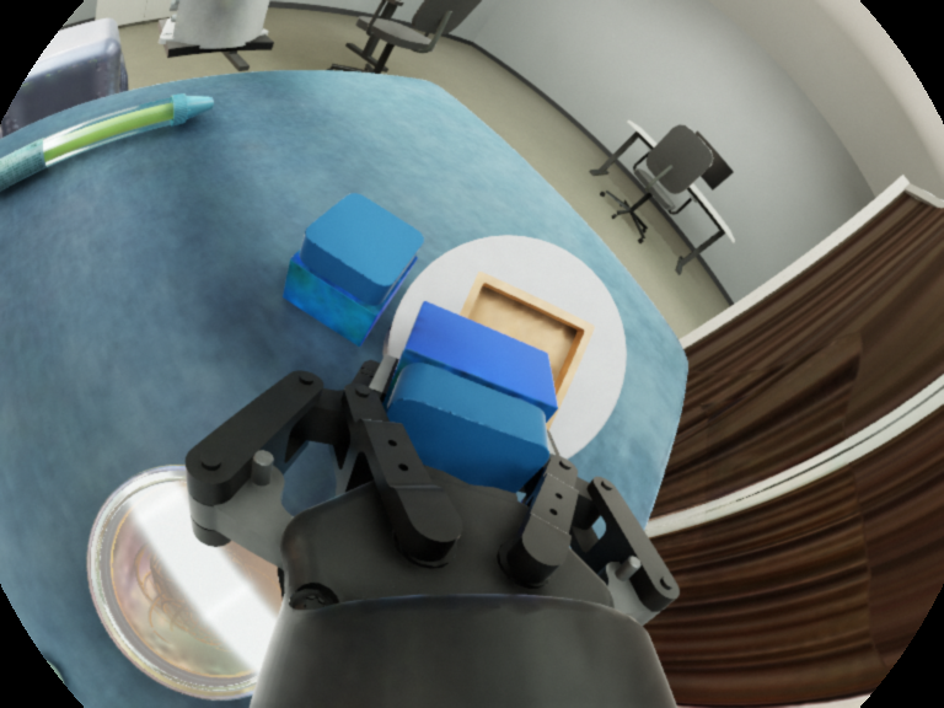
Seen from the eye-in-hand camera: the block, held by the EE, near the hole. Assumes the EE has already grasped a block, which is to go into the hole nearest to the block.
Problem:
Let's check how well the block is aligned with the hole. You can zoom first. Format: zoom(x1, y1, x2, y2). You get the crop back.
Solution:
zoom(190, 150, 600, 560)
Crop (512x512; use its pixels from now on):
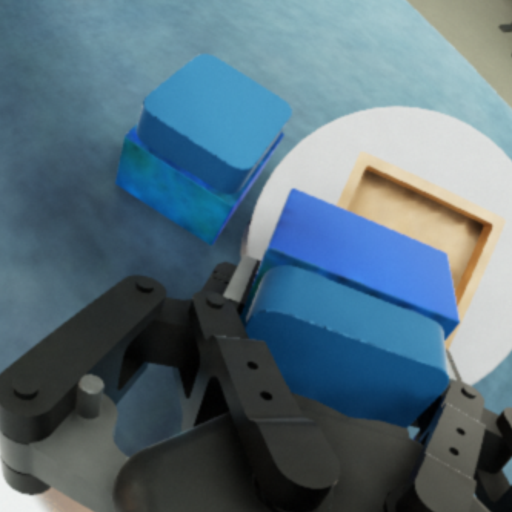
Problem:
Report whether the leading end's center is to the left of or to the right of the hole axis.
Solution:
left
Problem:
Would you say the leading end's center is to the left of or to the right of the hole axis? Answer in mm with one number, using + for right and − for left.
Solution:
-28.6
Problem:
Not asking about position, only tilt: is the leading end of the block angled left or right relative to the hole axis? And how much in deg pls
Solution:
right, 5.6°
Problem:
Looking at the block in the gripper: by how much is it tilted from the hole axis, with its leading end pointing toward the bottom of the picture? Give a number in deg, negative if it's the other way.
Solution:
-31.0
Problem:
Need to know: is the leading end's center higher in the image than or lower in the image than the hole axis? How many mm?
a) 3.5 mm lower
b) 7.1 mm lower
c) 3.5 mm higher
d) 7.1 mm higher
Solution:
b
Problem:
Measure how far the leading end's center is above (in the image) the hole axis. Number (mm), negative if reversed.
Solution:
-7.1
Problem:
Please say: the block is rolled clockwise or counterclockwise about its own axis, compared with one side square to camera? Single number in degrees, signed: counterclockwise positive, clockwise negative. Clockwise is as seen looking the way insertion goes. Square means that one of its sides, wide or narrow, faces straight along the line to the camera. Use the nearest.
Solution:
-17.1
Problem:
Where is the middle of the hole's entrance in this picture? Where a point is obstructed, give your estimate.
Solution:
(403, 260)
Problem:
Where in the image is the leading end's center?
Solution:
(338, 282)
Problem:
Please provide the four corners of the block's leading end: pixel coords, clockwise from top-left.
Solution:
(291, 186), (448, 253), (375, 356), (242, 307)
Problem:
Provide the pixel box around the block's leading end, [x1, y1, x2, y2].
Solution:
[242, 186, 448, 356]
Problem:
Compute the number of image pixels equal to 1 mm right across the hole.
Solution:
2.3
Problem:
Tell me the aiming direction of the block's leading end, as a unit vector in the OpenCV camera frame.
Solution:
[0.06, -0.57, 0.82]
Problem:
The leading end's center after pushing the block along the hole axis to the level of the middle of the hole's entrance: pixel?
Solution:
(338, 277)
